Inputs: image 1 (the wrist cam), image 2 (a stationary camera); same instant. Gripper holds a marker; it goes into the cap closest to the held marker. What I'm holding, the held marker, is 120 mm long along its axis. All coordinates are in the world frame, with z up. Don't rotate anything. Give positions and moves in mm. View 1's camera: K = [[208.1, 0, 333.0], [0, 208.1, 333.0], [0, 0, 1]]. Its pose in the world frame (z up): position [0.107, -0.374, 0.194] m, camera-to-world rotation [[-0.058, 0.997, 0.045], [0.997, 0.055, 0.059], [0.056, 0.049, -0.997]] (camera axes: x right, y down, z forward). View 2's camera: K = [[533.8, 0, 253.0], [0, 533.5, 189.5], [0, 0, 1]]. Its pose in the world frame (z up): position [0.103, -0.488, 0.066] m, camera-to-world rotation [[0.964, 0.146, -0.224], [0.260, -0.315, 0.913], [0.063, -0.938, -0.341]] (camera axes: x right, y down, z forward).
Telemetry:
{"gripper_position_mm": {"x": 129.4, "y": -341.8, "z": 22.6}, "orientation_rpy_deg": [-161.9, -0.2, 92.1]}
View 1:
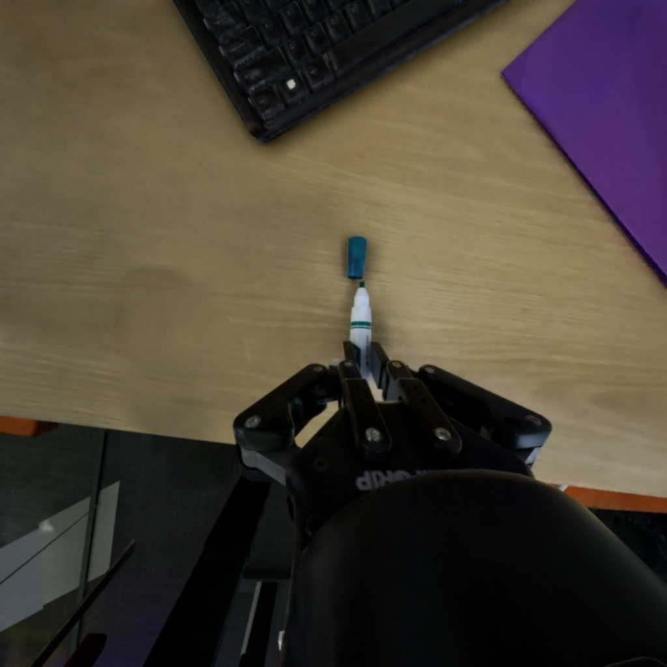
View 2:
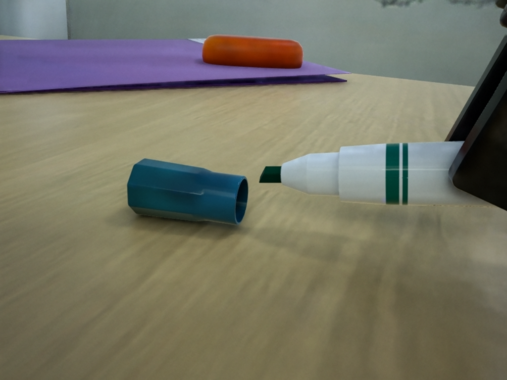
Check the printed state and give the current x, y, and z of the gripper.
{"x": 129.4, "y": -341.8, "z": 22.6}

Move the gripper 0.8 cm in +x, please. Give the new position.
{"x": 137.4, "y": -341.8, "z": 22.6}

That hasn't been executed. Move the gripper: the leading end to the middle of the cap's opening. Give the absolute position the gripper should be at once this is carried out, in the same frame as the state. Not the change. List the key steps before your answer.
Now at {"x": 129.4, "y": -341.8, "z": 22.6}
Move by {"x": -3.2, "y": -5.7, "z": -6.2}
x: 129.4 - 3.2 = 126.2
y: -341.8 - 5.7 = -347.5
z: 22.6 - 6.2 = 16.4
=> {"x": 126.2, "y": -347.5, "z": 16.4}
